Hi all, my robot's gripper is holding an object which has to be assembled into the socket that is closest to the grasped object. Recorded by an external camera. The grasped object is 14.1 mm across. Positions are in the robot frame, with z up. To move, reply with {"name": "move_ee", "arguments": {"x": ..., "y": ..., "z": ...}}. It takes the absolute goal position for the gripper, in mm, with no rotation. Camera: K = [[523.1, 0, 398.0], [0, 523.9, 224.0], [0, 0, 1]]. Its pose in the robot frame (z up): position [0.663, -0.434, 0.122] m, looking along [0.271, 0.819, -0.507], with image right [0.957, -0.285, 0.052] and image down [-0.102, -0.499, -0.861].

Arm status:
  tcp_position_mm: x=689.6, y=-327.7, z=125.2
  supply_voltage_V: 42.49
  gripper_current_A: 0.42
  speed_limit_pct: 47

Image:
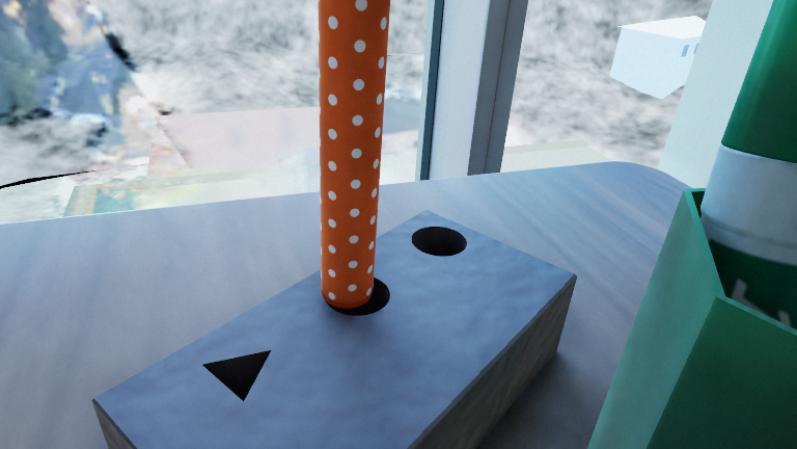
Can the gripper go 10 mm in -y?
{"name": "move_ee", "arguments": {"x": 689.6, "y": -337.7, "z": 125.2}}
